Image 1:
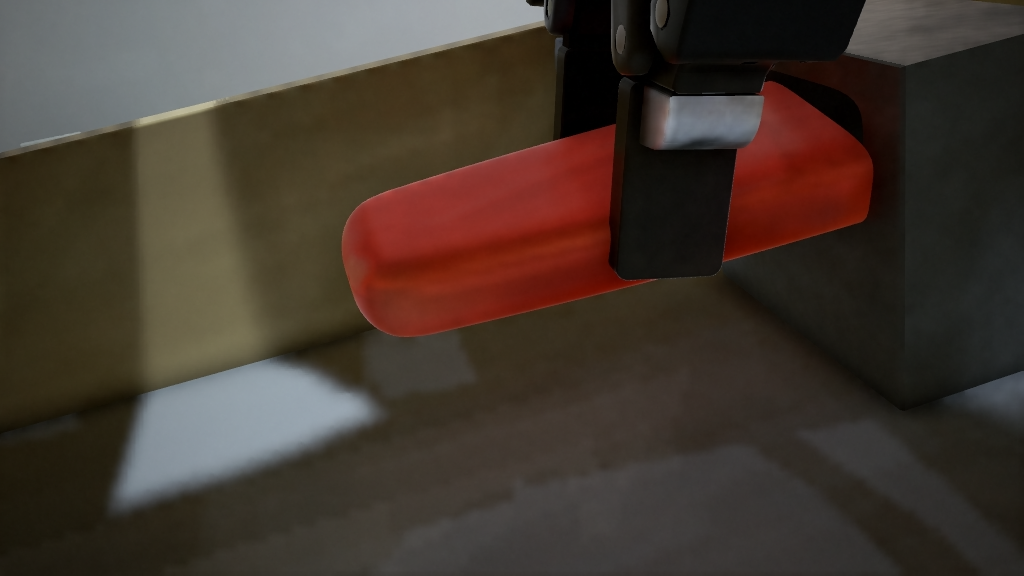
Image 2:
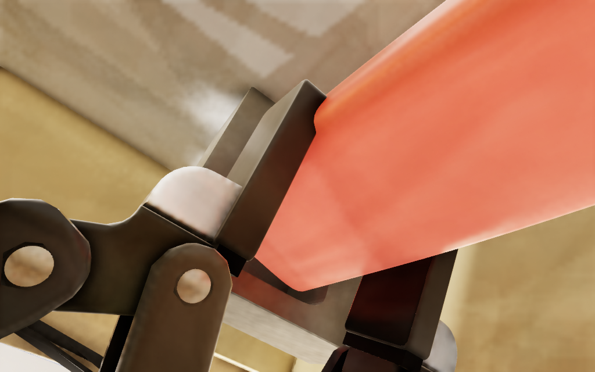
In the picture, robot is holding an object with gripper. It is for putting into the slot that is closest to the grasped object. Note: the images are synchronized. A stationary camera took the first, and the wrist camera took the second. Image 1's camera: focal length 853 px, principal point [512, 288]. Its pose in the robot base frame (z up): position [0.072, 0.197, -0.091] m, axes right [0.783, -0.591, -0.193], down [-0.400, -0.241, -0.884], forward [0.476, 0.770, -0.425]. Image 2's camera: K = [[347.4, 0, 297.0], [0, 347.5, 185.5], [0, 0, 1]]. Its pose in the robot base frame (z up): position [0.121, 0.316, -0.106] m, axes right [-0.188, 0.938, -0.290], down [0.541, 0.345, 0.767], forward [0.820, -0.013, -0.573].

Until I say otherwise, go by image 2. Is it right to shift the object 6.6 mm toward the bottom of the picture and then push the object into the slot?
Not yet. Twist the object 12° counterclockwise, as seen from its rear end. Then make that move, and slide it straight in.
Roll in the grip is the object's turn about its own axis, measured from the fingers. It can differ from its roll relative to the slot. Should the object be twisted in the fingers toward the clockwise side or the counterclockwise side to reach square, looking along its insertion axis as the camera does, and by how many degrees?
the counterclockwise side, 12 degrees
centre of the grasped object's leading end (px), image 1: [814, 147]
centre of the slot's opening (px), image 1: [801, 124]
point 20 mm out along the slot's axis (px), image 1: [720, 147]
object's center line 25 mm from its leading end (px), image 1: [711, 176]
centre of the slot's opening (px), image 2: [276, 253]
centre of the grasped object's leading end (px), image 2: [268, 235]
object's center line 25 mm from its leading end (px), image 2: [310, 212]
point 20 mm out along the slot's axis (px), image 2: [310, 238]
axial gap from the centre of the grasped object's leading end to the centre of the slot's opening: 0.2 mm
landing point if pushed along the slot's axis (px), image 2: [268, 235]
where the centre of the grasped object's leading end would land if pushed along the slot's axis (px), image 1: [815, 146]
